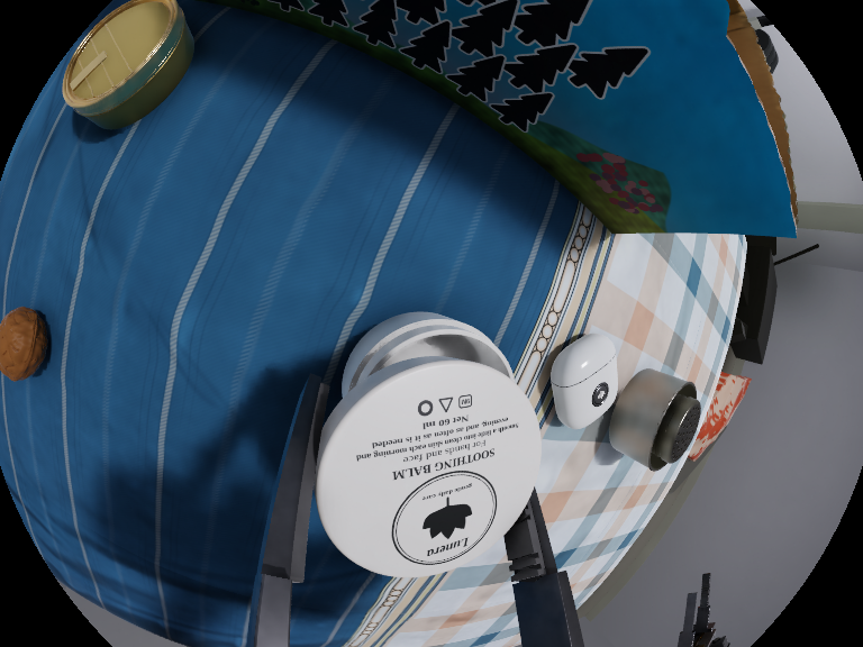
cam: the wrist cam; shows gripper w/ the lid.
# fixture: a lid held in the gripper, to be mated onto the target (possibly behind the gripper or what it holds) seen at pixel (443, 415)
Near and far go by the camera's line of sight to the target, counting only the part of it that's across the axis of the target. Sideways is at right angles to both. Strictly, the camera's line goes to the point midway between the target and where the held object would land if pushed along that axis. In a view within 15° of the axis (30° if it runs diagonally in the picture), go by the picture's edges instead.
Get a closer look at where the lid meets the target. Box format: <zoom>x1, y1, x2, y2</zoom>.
<zoom>250, 257, 640, 647</zoom>
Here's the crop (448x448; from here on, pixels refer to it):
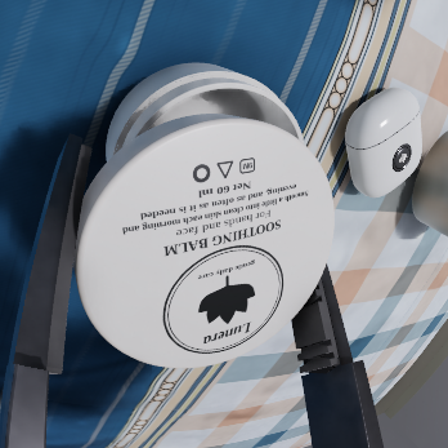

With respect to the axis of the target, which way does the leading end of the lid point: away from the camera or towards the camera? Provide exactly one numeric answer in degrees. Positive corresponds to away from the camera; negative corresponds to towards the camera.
5.7

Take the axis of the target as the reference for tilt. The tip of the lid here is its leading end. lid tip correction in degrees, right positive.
9.0

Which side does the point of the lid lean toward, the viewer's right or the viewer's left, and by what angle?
The viewer's left, 9.0°
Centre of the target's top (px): (221, 181)
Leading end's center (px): (206, 243)
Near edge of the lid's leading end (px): (127, 143)
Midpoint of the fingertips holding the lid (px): (199, 193)
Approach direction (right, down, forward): [-0.34, -0.16, 0.93]
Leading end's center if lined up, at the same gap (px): (252, 215)
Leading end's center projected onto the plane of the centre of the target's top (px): (182, 204)
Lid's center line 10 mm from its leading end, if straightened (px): (220, 265)
